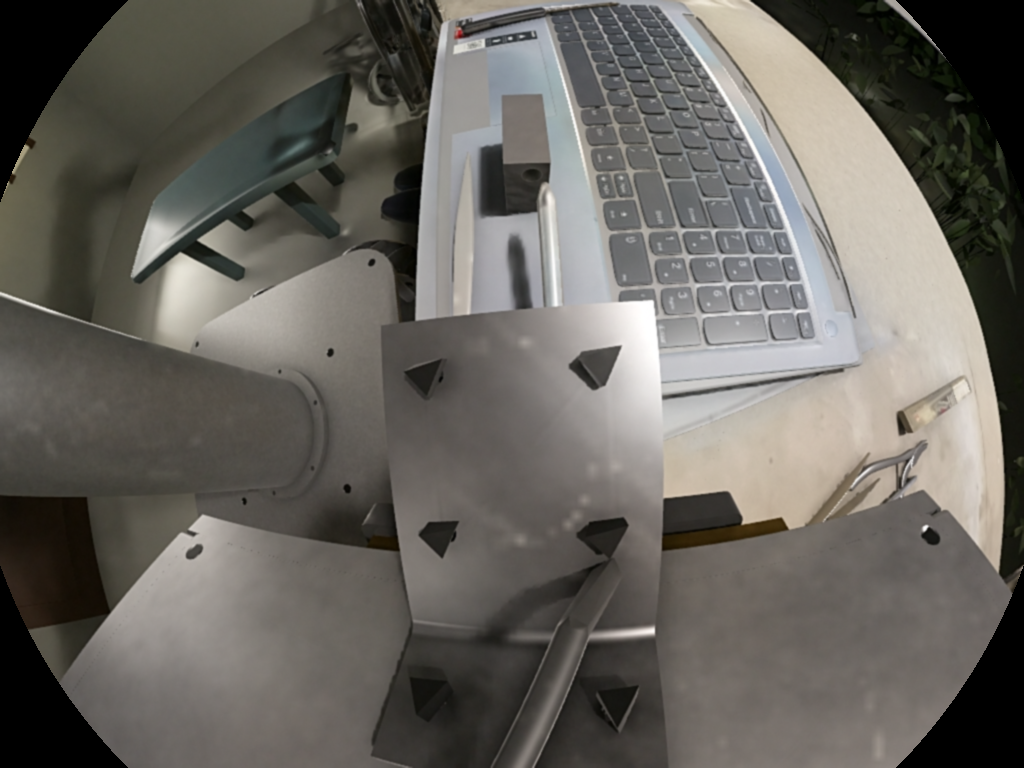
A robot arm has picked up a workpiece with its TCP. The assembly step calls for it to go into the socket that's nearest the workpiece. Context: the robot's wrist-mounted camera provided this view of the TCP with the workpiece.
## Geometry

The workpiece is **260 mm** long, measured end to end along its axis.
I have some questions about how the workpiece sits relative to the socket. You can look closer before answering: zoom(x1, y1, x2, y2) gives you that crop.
zoom(450, 100, 610, 260)
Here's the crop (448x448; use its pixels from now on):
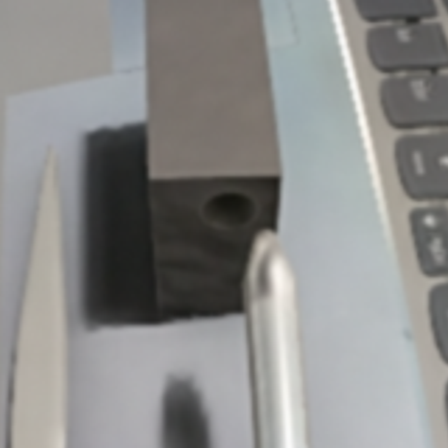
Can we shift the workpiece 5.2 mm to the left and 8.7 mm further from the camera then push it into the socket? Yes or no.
No. Tilt the workpiece's back end 11° nearer to the camera, pivoting on its leading end. Then make that move, and slide it straight in.
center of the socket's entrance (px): (229, 210)
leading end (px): (265, 228)
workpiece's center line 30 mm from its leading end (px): (279, 413)
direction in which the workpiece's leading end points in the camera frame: [-0.04, -1.00, -0.02]
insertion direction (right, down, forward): [-0.03, -0.99, 0.16]
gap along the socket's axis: 11.8 mm
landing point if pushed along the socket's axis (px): (259, 173)
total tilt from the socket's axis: 11°
